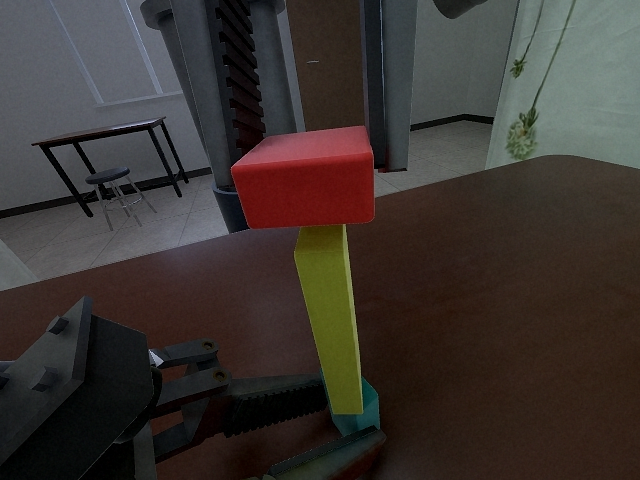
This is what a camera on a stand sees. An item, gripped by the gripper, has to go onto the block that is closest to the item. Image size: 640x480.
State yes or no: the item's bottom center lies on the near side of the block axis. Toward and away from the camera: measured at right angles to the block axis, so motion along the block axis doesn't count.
yes
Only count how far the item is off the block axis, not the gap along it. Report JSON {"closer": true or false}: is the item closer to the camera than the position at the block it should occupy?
{"closer": true}
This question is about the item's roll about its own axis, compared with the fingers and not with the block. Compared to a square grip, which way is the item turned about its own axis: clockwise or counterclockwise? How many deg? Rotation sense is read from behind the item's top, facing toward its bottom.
1 deg clockwise
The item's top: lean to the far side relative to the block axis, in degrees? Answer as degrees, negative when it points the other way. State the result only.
0
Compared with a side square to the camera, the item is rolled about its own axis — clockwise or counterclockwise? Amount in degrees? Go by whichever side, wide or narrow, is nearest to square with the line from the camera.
10 deg clockwise
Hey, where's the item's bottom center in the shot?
[316, 200]
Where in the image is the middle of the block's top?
[321, 224]
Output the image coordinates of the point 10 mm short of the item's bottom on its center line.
[310, 164]
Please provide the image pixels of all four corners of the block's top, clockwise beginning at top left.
[304, 205], [343, 202], [343, 249], [292, 252]
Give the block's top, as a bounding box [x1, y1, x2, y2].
[292, 202, 343, 252]
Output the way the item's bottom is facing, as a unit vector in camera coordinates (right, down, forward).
[0.13, 0.83, 0.54]
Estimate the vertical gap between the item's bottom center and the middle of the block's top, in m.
0.009
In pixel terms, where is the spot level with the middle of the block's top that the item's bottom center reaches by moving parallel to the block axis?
[320, 229]
